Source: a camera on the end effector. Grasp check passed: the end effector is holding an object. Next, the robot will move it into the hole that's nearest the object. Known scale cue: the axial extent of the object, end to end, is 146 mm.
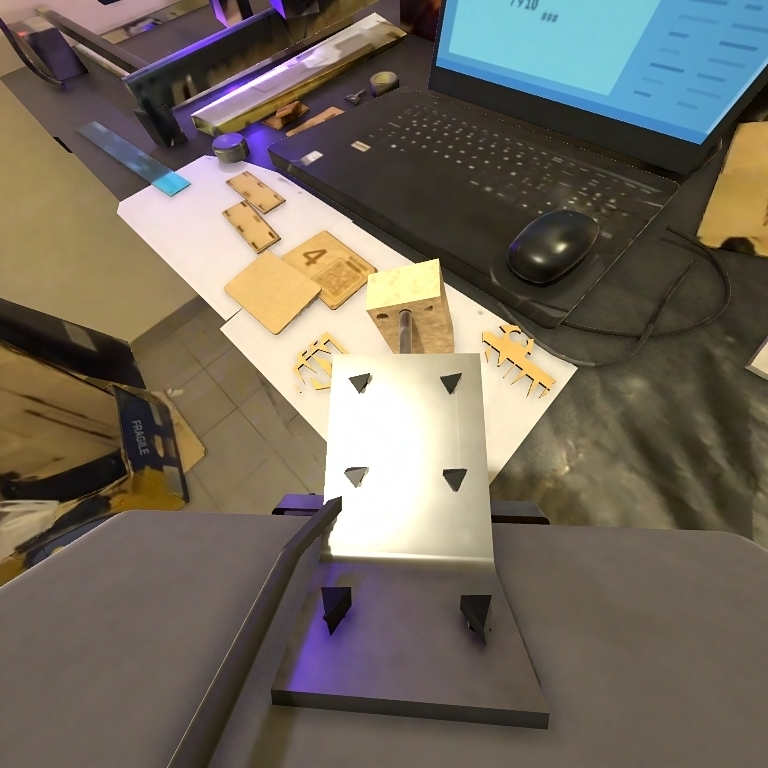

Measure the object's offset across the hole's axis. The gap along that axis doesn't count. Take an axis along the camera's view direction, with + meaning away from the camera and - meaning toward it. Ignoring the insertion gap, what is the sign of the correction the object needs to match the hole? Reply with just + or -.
+
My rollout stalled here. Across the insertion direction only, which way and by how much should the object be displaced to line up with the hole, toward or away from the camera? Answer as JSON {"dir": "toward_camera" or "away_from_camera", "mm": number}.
{"dir": "away_from_camera", "mm": 2}
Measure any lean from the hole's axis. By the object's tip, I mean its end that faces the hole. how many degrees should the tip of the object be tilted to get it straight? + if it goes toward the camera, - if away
+7°
